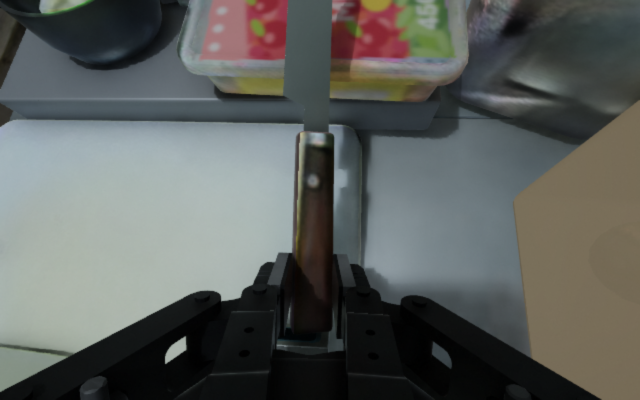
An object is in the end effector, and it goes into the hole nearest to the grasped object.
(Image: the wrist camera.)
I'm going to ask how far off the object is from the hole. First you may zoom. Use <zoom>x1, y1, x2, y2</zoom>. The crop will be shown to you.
<zoom>250, 190, 420, 360</zoom>
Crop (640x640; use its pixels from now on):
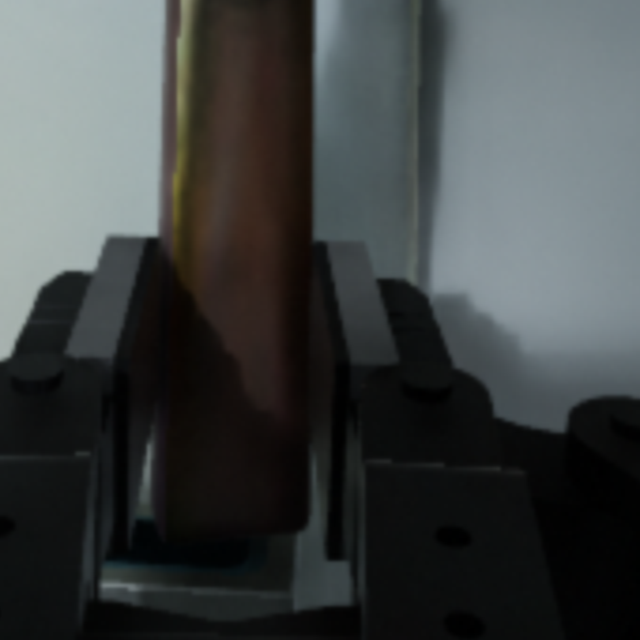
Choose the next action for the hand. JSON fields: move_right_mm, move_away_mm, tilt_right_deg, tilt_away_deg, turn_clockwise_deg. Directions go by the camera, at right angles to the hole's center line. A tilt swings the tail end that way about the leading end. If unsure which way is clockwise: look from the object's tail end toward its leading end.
{"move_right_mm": -8.0, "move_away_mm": 0.0, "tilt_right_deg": 0, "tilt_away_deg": 1, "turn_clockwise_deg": 18}
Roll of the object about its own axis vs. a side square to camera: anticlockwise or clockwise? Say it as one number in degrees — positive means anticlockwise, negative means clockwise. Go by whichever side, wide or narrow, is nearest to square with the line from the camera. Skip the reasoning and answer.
12.6
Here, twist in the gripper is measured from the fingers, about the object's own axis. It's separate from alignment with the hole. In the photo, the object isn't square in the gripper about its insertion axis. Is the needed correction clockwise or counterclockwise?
Clockwise
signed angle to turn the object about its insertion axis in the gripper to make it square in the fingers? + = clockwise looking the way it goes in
+12.9°
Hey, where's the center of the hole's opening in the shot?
[169, 542]
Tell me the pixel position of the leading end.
[229, 527]
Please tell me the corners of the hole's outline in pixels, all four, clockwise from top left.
[98, 517], [252, 525], [245, 569], [79, 560]
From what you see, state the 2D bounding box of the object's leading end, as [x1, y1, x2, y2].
[150, 502, 312, 553]
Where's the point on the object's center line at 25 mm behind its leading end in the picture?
[233, 344]
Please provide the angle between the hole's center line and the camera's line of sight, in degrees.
63.2
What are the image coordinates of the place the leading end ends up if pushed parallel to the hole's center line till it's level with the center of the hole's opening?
[229, 542]
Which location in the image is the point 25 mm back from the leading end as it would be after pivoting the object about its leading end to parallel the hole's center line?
[233, 343]
